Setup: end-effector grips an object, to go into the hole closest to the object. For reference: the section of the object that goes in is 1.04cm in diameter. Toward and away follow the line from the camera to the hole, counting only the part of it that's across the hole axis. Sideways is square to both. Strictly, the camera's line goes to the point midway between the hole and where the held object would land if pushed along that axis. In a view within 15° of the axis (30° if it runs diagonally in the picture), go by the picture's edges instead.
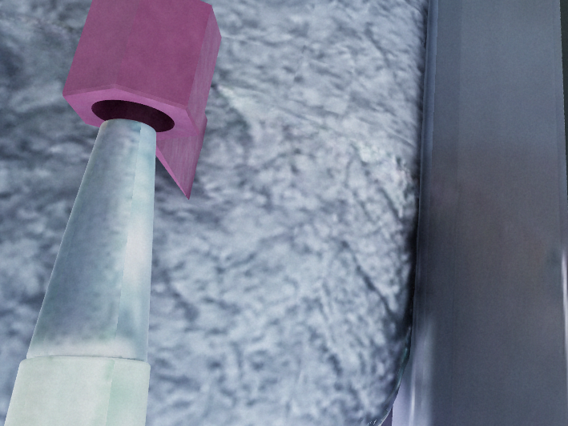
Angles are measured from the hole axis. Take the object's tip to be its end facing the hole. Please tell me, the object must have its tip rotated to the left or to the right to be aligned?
To the right.
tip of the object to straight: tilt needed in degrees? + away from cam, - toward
-2°
